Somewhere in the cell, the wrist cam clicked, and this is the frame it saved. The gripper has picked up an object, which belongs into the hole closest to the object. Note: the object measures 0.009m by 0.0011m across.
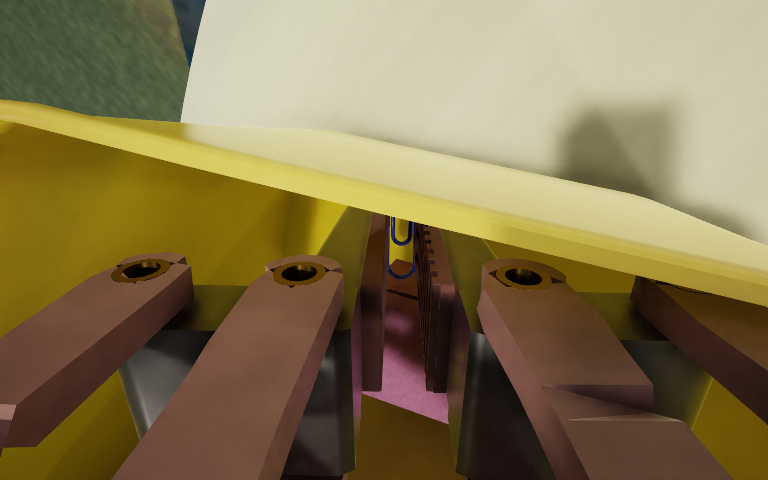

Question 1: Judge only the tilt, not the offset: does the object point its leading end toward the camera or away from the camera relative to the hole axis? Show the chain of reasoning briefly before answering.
Leading end at (400, 279)
10 mm back along its center line: (401, 243)
If it were straight, that would be at (407, 245)
The difference has a component of 1.9 px away from the camera
At about 1.07 px/mm, that's 1.9 / 1.07 = 1.8 mm
Its rear end leans asin(1.8 / 10) = 10° that way, so its leading end points toward the camera
Answer: toward
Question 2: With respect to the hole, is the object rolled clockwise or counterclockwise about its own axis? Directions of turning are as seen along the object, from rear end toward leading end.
counterclockwise
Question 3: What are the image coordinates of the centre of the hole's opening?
(403, 294)
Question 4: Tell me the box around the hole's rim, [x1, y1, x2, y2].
[386, 288, 421, 301]
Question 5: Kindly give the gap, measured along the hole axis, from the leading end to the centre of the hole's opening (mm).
4.6
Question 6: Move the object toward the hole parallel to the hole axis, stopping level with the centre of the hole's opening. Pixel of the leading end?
(397, 294)
